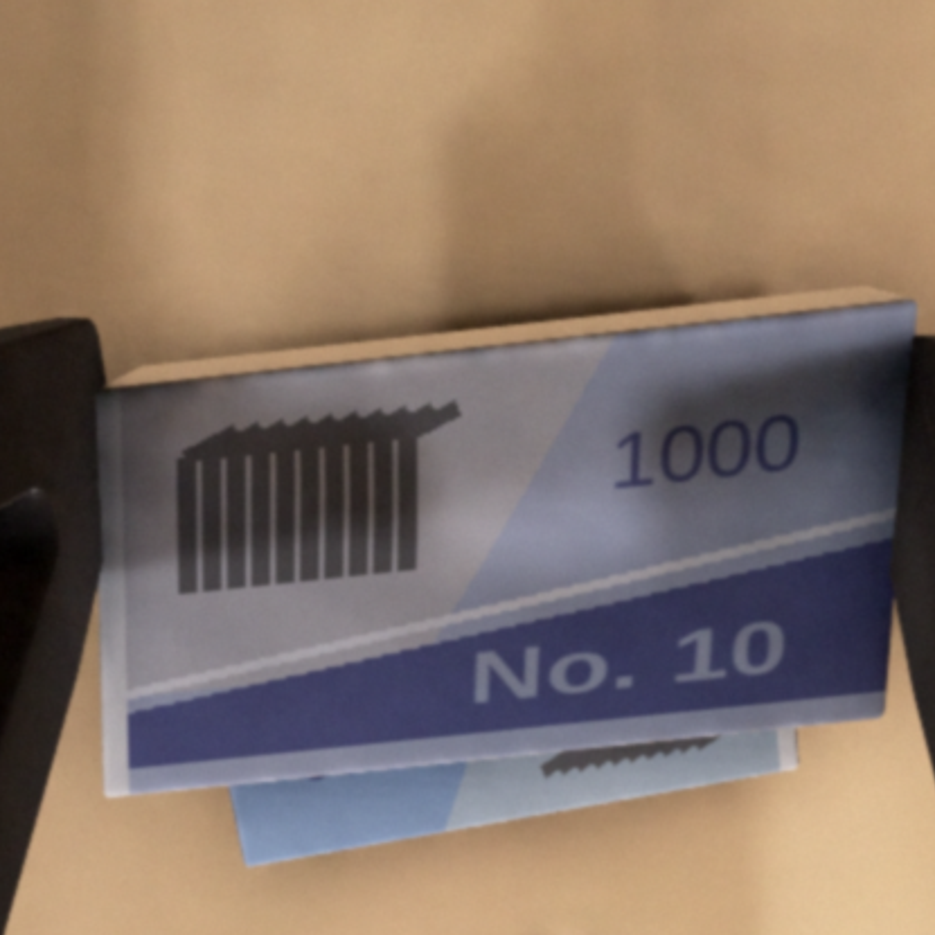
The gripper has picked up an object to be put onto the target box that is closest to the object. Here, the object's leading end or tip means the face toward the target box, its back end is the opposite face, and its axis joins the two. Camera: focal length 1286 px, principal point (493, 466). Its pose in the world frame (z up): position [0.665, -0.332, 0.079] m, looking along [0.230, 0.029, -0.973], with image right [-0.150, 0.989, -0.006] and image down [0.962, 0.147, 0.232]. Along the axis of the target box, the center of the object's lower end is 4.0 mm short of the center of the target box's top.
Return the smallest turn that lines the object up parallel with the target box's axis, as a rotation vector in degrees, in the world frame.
[1, 1, 0]
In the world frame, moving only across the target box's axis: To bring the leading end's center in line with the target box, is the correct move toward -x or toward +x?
+x
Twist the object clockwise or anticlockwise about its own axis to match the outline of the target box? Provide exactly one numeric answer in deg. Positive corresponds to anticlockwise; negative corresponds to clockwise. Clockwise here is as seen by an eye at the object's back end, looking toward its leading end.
4
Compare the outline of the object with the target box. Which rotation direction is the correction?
Counterclockwise
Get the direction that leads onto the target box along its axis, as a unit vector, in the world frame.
[0.00, 0.00, -1.00]
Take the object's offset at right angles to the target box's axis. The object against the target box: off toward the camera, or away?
toward the camera
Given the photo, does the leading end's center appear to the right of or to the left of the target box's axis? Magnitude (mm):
0.5 mm left
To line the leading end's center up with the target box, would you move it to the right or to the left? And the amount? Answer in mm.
0.5 mm right
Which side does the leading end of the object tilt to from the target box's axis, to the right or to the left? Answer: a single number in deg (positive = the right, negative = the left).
-1
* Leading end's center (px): (493, 516)
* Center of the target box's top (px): (496, 656)
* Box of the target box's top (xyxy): [159, 419, 818, 871]
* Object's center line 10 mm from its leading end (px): (493, 549)
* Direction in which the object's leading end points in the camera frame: [-0.01, -0.21, 0.98]
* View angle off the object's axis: 15°
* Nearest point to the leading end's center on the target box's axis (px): (496, 673)
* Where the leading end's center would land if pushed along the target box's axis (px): (493, 504)
